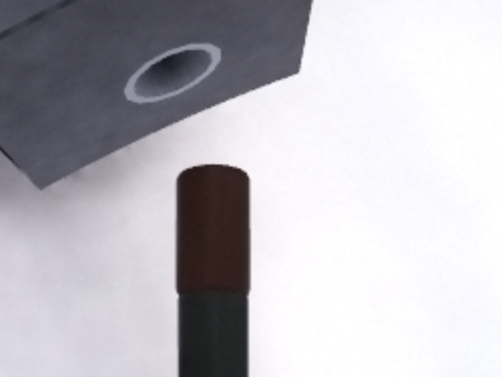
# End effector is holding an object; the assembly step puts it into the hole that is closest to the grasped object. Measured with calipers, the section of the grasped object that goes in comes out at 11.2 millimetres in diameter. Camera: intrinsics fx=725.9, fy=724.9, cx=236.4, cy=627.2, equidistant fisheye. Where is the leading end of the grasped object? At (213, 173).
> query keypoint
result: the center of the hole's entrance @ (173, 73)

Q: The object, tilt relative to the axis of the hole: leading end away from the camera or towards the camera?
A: away
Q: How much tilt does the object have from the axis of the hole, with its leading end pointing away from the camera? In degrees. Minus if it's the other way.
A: 5
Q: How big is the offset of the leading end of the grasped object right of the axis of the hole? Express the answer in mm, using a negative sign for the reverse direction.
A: -2
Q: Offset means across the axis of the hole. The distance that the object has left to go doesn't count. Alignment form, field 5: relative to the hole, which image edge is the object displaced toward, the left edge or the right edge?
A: Left edge
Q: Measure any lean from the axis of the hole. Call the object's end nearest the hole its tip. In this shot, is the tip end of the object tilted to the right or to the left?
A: It's tilted to the right.
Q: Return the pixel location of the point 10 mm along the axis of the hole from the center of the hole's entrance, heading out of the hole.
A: (200, 121)
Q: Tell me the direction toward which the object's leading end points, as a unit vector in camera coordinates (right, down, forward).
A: [0.00, -0.96, -0.28]
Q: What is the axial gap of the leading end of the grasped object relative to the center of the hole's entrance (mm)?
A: 19 mm
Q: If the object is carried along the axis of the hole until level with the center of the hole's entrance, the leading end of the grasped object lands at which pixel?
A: (159, 78)
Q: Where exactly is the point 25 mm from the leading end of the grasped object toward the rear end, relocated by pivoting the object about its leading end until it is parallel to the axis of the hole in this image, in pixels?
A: (286, 313)
